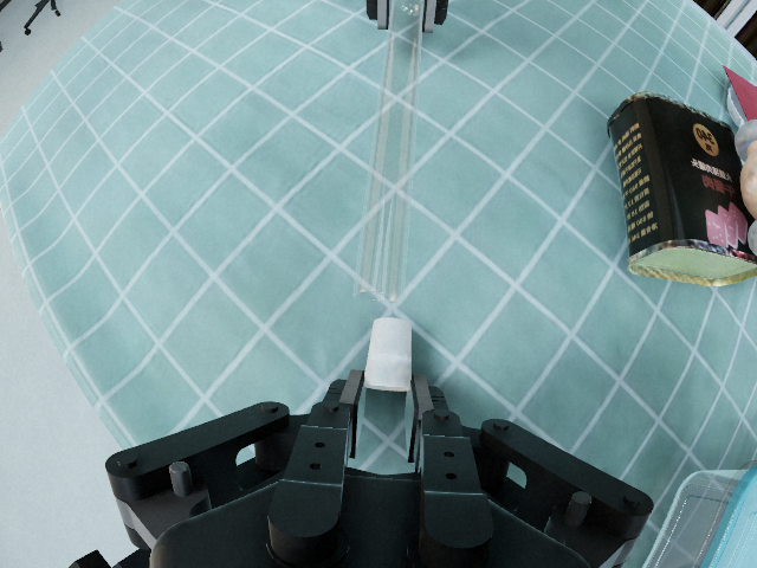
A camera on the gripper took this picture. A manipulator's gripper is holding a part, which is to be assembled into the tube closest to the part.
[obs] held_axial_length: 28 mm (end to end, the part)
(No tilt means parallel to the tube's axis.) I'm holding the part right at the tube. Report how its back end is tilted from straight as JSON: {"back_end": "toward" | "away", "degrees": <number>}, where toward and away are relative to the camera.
{"back_end": "toward", "degrees": 9}
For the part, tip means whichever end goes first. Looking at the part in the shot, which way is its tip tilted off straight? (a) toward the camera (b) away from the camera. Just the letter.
b
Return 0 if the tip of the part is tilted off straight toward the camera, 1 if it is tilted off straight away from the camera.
1
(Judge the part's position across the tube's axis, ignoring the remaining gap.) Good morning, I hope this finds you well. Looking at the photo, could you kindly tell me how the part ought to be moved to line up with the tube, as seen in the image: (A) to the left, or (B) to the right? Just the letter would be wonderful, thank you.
A
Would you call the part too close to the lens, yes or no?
No
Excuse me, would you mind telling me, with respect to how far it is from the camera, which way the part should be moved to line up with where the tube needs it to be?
Nearer the camera
